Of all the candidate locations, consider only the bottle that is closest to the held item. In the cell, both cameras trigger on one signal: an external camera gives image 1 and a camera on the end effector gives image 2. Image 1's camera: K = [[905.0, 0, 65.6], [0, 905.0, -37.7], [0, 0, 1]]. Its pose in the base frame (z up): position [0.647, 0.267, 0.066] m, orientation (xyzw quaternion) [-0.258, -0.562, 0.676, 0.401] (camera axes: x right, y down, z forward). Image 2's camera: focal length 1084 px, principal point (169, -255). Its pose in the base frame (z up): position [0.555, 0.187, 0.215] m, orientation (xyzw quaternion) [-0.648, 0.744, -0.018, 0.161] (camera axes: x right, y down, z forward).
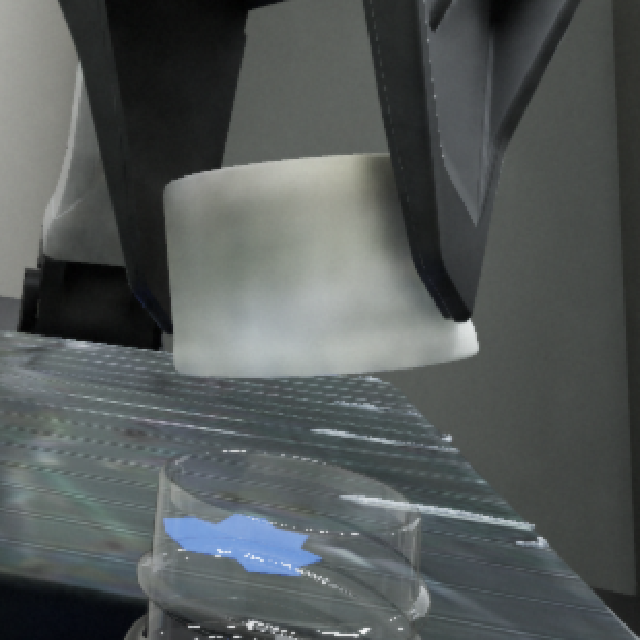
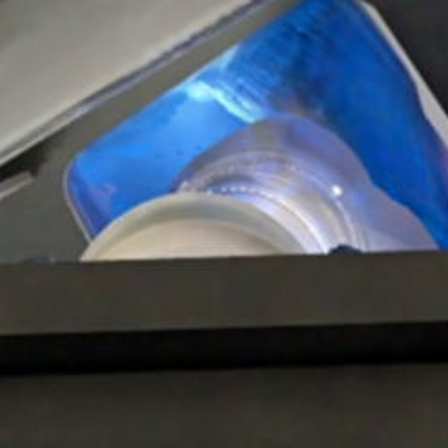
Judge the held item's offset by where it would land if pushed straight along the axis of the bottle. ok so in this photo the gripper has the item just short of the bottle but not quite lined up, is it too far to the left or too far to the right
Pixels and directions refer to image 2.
too far to the left

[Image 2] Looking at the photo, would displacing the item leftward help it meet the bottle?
No

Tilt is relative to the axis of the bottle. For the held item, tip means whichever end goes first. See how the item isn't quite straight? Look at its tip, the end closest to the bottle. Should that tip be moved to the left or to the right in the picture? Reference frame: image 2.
Right

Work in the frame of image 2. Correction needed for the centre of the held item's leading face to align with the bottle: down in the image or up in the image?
up

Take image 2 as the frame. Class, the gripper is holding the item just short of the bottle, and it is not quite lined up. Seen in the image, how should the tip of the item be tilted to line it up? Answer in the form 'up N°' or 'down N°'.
up 2°

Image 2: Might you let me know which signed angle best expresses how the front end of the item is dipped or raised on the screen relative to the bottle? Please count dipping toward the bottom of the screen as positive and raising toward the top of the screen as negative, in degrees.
+2°
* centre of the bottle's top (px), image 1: (286, 484)
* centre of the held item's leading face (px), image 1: (322, 360)
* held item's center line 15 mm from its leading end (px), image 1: (304, 246)
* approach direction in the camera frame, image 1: [-0.10, 0.97, -0.24]
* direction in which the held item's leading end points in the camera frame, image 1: [0.08, 0.94, -0.34]
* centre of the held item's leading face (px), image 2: (196, 342)
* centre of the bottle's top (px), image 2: (234, 294)
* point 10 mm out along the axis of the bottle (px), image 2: (223, 310)
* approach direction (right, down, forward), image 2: [0.22, 0.24, 0.95]
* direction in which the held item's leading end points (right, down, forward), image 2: [0.01, 0.27, 0.96]
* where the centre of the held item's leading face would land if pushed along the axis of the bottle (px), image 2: (215, 314)
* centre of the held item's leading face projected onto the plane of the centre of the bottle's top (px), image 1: (317, 487)

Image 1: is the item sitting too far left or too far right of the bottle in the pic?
too far right
